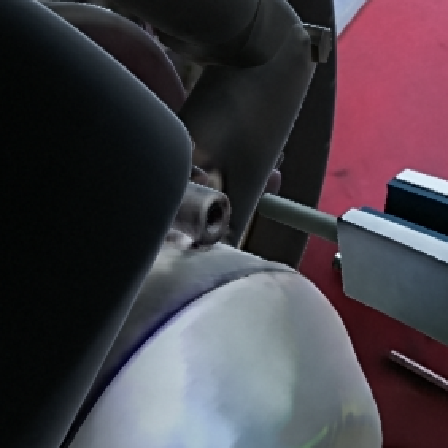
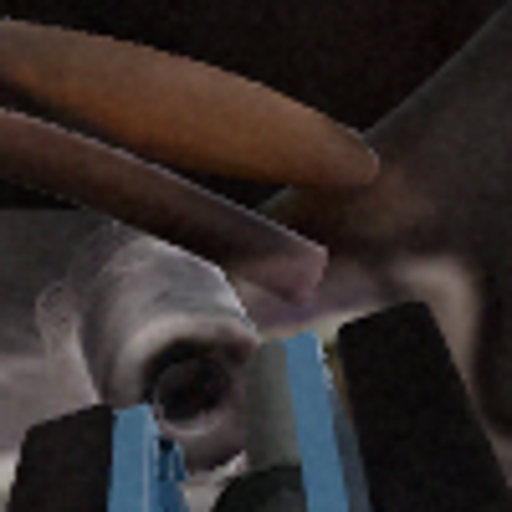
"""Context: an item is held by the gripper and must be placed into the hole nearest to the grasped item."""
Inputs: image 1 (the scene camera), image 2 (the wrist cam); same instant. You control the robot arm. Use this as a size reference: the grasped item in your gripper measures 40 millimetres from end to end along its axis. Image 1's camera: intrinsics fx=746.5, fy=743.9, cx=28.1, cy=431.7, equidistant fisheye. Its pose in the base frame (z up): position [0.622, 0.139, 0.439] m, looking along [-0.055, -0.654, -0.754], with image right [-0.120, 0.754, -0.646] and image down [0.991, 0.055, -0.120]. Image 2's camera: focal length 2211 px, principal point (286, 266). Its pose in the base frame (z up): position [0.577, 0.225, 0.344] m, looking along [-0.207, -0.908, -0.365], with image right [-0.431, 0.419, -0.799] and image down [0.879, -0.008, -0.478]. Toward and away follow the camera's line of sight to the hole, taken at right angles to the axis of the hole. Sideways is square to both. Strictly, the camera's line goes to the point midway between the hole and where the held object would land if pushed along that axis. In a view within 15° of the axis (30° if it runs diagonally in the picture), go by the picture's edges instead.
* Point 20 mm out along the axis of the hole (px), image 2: (235, 503)
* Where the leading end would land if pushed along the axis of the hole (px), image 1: (229, 192)
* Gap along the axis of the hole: 10.9 mm
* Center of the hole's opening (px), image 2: (190, 397)
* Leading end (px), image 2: (281, 371)
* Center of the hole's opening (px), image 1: (215, 220)
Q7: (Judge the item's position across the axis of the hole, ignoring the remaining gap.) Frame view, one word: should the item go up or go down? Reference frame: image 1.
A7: down
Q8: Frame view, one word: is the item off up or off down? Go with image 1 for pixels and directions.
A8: up
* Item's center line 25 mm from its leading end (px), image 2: (291, 491)
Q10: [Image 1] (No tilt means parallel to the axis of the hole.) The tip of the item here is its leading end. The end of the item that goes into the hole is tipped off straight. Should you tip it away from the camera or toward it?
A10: toward
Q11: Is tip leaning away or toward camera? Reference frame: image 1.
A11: away
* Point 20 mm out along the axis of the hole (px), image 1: (279, 244)
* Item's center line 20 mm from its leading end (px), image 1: (324, 225)
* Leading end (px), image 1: (264, 204)
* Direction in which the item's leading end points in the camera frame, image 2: [-0.03, -0.28, 0.96]
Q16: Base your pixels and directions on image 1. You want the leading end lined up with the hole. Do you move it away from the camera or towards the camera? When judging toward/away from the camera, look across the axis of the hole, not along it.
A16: Towards
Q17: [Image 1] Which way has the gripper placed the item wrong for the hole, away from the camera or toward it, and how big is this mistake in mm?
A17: Away from the camera, 2.4 mm.
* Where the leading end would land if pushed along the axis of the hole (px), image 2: (254, 319)
